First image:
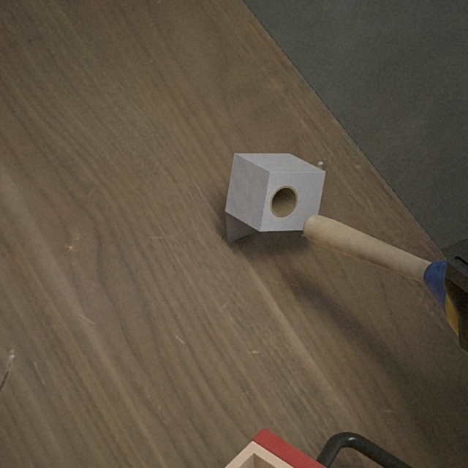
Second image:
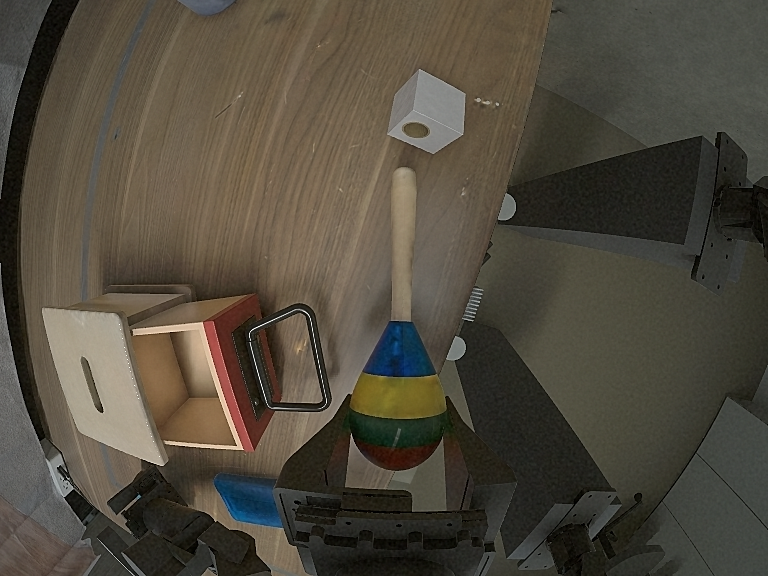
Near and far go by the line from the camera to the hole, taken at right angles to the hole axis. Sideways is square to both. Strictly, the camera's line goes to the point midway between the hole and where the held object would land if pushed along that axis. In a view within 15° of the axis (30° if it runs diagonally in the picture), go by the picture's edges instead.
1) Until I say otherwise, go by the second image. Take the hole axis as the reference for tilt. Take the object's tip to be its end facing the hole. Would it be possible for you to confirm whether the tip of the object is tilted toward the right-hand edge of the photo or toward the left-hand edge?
It is tilted toward the left-hand edge.
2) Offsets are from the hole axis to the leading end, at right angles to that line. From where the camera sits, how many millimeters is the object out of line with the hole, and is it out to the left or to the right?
3.8 mm, to the left
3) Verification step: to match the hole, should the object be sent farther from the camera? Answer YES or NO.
NO
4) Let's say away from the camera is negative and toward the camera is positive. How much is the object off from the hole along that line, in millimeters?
-3.1 mm
